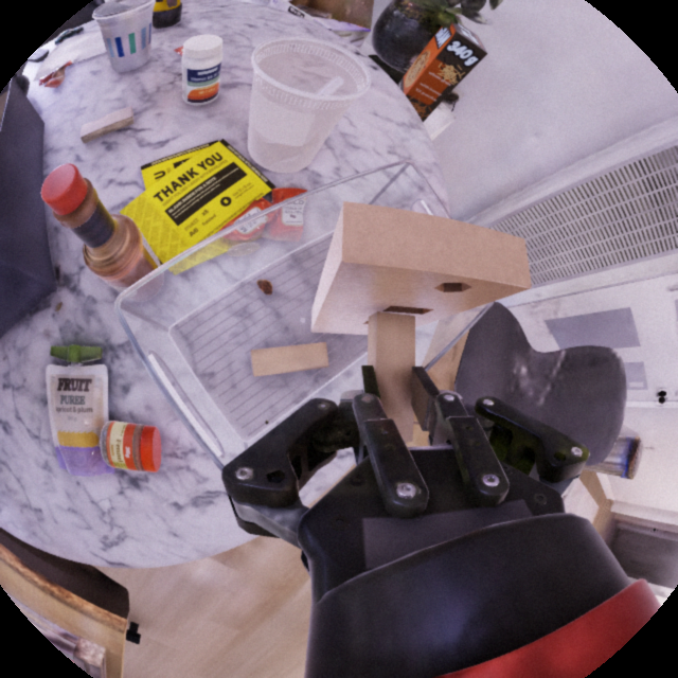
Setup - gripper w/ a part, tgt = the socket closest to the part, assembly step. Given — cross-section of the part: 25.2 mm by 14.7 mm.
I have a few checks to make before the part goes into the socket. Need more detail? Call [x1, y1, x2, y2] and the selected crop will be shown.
[300, 250, 490, 440]
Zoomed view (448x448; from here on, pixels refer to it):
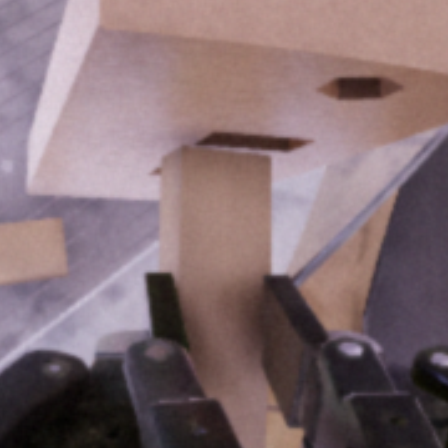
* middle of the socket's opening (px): x=254, y=142
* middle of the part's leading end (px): x=215, y=155
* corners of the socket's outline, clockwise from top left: x=193, y=144, x=214, y=131, x=317, y=140, x=288, y=152
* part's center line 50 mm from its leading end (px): x=212, y=352
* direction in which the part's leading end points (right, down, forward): [0.03, -0.99, 0.14]
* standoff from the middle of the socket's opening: 3.6 mm
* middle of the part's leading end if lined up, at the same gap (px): x=254, y=156
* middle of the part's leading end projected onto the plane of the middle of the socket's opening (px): x=215, y=142
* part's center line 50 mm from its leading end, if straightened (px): x=211, y=351
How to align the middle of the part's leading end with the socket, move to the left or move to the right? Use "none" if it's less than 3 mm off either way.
right
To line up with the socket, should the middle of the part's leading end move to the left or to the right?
right
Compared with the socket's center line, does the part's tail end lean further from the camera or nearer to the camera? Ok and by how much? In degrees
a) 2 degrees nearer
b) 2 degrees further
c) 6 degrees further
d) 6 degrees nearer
a
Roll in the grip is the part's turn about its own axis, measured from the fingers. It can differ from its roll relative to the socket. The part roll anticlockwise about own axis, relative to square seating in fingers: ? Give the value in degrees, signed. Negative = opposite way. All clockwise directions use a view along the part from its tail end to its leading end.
-14
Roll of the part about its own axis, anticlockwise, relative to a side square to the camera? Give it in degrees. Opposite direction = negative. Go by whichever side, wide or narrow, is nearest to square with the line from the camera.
-24
